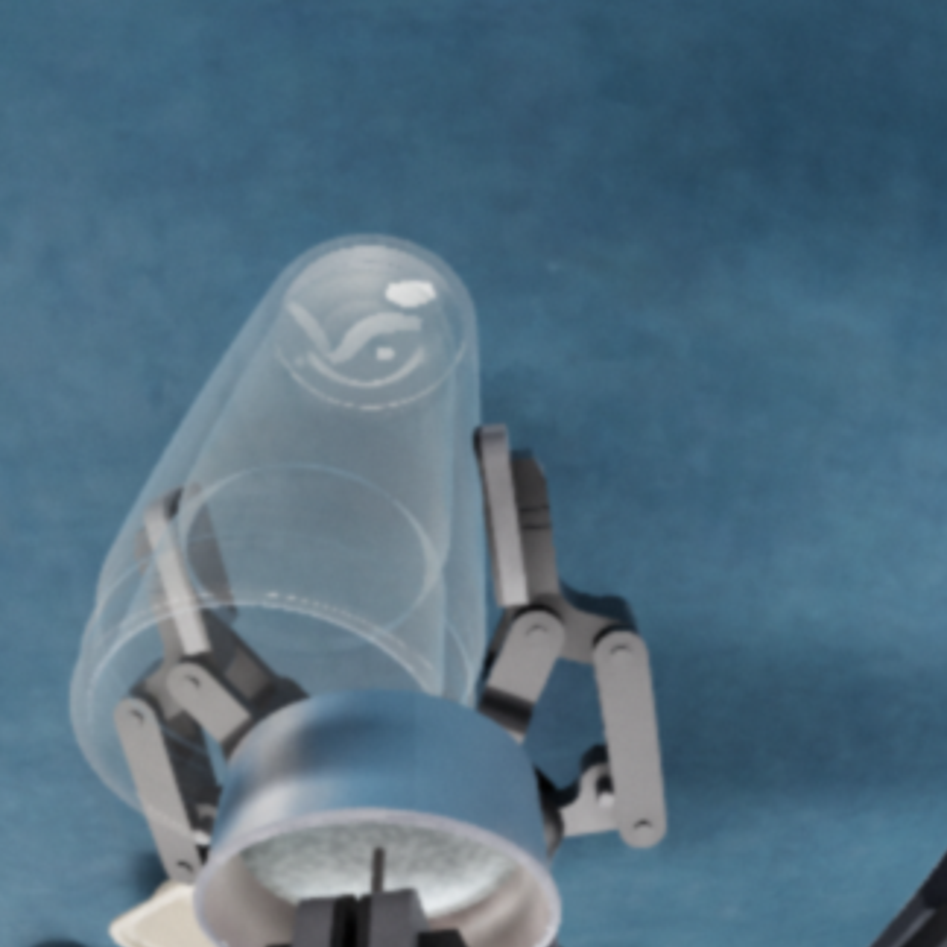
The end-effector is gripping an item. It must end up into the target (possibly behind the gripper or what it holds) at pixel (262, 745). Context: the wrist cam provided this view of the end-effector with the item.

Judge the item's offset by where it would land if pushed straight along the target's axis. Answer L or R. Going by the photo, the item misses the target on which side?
R
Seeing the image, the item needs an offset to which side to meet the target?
The left
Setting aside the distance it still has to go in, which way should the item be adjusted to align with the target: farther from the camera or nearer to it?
Nearer
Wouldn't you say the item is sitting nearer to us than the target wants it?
No
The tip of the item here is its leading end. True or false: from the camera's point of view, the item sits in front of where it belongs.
False
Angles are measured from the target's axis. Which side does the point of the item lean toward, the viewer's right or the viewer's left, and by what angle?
The viewer's left, 1.6°
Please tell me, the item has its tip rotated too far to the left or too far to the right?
Too far to the left.
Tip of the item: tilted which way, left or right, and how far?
1.6° to the left
